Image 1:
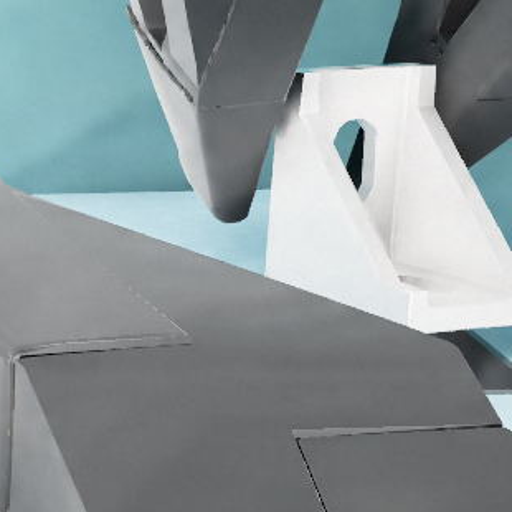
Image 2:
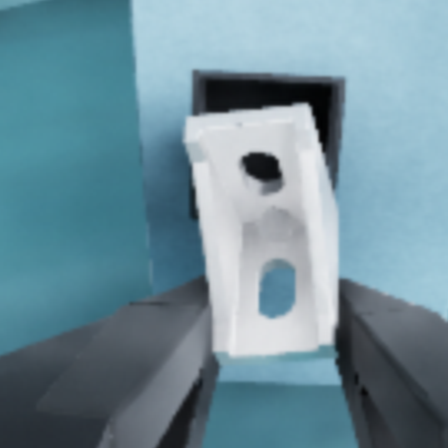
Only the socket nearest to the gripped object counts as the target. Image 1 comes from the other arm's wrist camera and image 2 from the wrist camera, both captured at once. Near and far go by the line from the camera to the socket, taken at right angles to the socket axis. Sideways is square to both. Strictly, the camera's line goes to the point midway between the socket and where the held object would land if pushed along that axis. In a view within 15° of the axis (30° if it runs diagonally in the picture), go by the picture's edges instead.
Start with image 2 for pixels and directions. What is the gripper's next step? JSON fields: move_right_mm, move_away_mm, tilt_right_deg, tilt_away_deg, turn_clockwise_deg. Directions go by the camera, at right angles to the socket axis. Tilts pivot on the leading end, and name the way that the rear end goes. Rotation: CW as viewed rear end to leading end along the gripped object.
{"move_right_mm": 0.0, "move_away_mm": 2.6, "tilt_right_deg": -1, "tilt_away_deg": -8, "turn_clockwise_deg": 13}
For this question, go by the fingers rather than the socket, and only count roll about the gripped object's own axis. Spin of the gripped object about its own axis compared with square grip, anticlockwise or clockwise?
Anticlockwise
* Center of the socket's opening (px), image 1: [385, 342]
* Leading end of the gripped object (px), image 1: [401, 304]
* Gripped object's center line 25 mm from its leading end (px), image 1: [417, 96]
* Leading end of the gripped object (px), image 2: [264, 167]
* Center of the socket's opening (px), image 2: [264, 154]
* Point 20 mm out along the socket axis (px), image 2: [260, 244]
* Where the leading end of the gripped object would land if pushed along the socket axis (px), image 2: [265, 142]
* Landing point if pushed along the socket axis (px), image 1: [394, 350]
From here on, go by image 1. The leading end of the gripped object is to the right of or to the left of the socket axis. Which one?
Right
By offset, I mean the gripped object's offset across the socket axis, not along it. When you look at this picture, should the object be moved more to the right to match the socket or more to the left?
left
